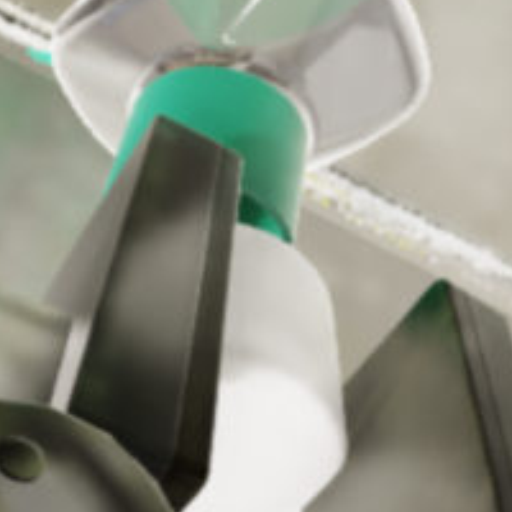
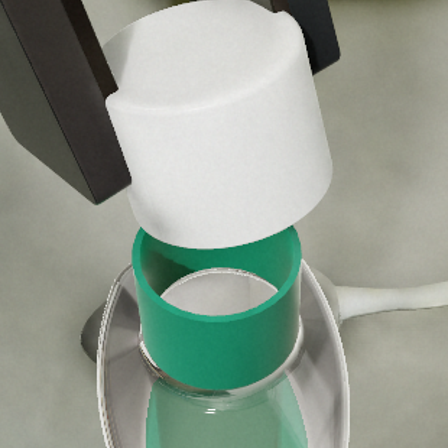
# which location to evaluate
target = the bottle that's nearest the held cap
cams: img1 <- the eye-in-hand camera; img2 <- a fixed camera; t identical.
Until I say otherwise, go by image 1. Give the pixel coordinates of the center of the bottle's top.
[193, 240]

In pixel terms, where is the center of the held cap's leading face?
[209, 325]

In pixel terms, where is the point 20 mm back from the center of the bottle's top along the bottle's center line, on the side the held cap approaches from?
[153, 409]

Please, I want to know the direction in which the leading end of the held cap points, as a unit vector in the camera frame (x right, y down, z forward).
[0.02, -0.54, 0.84]

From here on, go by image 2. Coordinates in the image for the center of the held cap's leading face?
[233, 185]

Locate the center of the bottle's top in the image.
[217, 252]

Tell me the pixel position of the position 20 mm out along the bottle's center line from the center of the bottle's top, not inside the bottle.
[211, 140]

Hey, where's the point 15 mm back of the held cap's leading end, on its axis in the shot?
[201, 73]

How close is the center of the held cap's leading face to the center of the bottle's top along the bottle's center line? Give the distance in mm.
9.5 mm

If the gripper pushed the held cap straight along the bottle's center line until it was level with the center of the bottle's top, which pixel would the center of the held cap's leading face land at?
[234, 235]

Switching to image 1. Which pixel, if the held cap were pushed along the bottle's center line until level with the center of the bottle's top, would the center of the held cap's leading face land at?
[225, 249]

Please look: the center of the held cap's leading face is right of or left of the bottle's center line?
Right

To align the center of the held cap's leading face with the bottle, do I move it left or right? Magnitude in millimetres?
Left, 3.3 mm

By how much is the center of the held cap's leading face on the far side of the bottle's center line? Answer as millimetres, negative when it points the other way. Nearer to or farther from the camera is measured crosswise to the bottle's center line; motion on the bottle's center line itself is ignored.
0.3

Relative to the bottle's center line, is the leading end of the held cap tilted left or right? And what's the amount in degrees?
Left, 5°

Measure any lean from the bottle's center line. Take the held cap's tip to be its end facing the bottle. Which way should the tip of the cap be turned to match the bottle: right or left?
Right

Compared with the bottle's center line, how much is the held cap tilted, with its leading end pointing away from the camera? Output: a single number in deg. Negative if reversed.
18

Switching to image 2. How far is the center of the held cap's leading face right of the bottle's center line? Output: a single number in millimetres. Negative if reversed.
2.2

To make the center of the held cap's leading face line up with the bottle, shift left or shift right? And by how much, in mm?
Left, 2.2 mm
